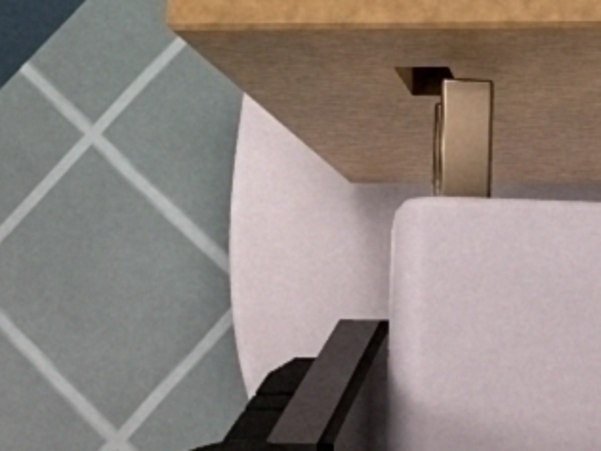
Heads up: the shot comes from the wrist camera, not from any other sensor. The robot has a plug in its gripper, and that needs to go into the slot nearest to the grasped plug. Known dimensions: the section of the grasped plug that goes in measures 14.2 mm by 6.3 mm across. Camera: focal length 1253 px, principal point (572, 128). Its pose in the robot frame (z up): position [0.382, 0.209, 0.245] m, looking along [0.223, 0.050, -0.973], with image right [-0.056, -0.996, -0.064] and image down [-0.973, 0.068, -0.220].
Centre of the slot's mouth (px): (429, 82)
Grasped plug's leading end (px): (463, 92)
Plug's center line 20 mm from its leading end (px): (458, 251)
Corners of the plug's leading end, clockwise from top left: (441, 76), (494, 79), (482, 106), (434, 104)
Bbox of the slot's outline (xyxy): [393, 66, 462, 96]
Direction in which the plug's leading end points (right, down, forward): [0.01, -0.98, 0.22]
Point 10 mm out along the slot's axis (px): (427, 156)
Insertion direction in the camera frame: [0.00, -0.98, 0.22]
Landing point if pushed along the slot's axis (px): (463, 65)

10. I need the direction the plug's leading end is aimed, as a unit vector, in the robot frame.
[1.00, -0.06, 0.00]

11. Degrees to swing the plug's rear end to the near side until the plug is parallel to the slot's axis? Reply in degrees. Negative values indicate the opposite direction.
0

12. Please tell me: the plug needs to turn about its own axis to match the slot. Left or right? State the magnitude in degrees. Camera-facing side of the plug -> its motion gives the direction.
12 degrees left

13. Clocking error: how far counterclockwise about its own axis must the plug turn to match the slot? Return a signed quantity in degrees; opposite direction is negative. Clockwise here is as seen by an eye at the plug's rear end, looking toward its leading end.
12

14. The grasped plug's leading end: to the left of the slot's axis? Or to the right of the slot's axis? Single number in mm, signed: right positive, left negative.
4

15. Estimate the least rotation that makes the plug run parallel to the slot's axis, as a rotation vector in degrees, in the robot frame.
[0, 0, 0]

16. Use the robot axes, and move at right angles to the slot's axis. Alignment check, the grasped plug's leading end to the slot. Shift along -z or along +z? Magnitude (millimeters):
8 mm -z

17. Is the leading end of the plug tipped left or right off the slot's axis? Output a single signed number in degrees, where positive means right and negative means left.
0

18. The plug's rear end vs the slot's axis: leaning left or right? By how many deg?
0 degrees

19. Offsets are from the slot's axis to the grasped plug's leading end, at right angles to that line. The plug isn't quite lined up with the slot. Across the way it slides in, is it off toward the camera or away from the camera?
toward

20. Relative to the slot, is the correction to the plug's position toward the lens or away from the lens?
Away from the lens

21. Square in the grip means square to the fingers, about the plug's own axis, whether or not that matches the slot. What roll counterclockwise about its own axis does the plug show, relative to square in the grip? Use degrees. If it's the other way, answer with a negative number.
-11

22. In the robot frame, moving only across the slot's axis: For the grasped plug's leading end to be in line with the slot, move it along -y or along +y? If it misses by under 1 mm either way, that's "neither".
+y
